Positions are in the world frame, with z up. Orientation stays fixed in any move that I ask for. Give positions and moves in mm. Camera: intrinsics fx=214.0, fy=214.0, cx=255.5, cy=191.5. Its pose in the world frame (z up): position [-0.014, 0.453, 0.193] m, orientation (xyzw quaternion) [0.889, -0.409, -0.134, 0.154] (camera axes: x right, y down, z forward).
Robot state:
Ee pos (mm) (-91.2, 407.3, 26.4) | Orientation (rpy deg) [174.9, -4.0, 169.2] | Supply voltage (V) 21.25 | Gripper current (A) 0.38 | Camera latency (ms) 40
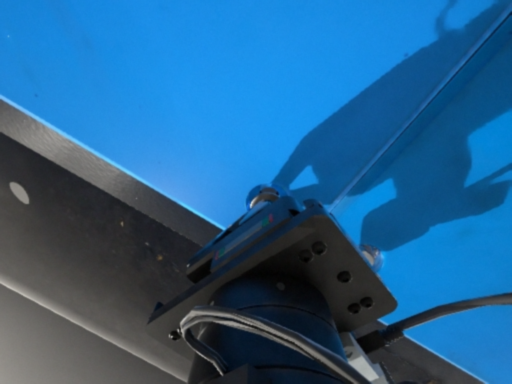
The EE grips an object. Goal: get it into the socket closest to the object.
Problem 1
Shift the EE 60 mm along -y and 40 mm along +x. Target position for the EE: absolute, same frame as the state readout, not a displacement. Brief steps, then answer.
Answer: Now at (-91.2, 407.3, 26.4)
Move by (40.0, -60.0, 0.0)
x: -91.2 + 40.0 = -51.2
y: 407.3 - 60.0 = 347.3
z: 26.4 + 0.0 = 26.4
So: (-51.2, 347.3, 26.4)

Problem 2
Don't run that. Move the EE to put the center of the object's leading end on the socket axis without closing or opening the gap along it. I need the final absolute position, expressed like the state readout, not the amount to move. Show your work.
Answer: Now at (-91.2, 407.3, 26.4)
Move by (-0.4, -0.2, 0.0)
x: -91.2 - 0.4 = -91.6
y: 407.3 - 0.2 = 407.1
z: 26.4 + 0.0 = 26.4
So: (-91.6, 407.1, 26.4)
